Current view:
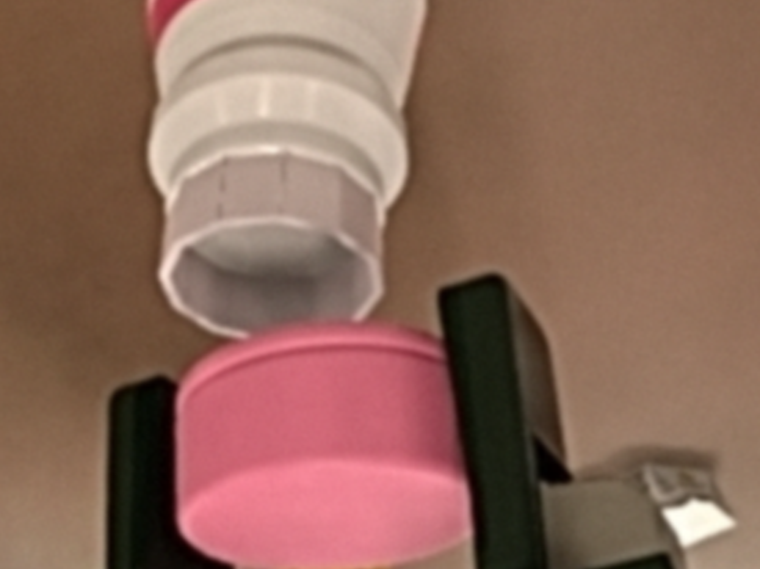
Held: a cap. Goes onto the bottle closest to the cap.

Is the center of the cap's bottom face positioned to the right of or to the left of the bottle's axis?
right

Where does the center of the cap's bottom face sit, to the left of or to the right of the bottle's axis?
right

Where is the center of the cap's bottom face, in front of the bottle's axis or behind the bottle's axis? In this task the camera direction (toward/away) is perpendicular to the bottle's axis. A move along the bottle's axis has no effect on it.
in front

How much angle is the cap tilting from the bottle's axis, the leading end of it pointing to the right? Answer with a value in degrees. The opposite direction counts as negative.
-4.1

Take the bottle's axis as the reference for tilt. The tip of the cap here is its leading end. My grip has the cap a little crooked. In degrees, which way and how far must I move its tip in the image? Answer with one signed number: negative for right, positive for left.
-4.1°

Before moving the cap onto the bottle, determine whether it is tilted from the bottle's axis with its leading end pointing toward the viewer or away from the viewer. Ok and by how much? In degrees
toward, 0.6°

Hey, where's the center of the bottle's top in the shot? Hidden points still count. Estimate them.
[271, 284]

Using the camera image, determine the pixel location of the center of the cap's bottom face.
[328, 394]

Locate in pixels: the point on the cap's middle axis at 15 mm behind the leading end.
[335, 498]

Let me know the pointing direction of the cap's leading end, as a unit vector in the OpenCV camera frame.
[-0.04, -0.70, 0.71]

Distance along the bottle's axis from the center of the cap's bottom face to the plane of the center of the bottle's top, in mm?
22.9 mm

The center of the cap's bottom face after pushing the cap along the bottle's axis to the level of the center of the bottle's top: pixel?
[329, 255]

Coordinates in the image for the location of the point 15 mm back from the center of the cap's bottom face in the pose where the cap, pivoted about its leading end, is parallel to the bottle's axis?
[326, 498]

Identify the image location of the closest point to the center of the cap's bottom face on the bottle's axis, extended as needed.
[264, 419]
